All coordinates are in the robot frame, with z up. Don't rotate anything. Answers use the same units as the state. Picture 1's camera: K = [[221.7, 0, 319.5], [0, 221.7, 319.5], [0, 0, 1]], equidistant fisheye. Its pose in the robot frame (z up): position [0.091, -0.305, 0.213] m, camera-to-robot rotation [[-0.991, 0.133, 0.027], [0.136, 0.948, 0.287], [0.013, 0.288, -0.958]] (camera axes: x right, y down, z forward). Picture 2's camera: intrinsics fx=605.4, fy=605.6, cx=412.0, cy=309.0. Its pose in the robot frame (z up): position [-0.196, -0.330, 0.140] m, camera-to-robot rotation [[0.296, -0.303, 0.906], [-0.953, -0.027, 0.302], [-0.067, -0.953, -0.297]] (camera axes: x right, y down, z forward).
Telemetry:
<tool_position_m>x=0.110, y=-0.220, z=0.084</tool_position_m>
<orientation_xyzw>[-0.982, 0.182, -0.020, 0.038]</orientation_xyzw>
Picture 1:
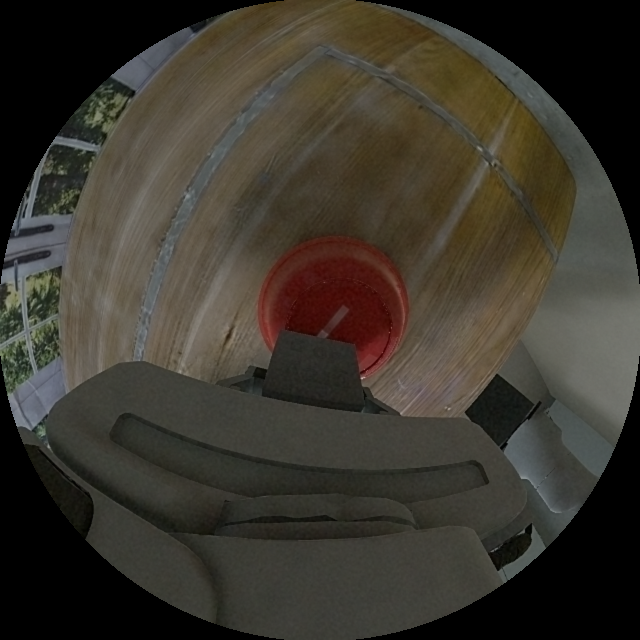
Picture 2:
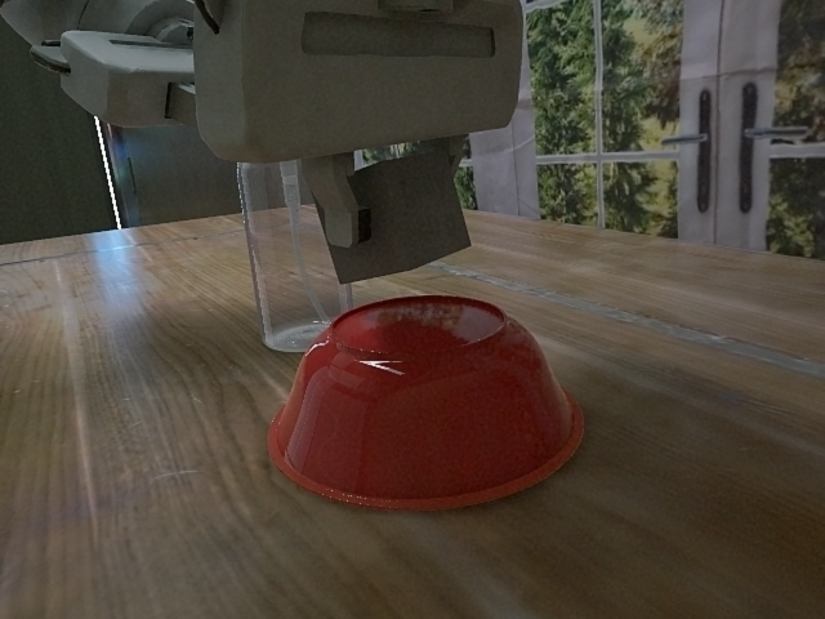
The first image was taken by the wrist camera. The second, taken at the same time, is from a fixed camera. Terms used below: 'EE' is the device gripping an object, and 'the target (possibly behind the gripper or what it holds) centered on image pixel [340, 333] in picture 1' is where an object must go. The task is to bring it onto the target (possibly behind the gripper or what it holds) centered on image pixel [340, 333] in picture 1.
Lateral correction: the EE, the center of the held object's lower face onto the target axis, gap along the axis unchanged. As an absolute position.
x=0.084, y=-0.233, z=0.084
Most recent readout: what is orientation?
[-0.982, 0.182, -0.020, 0.038]
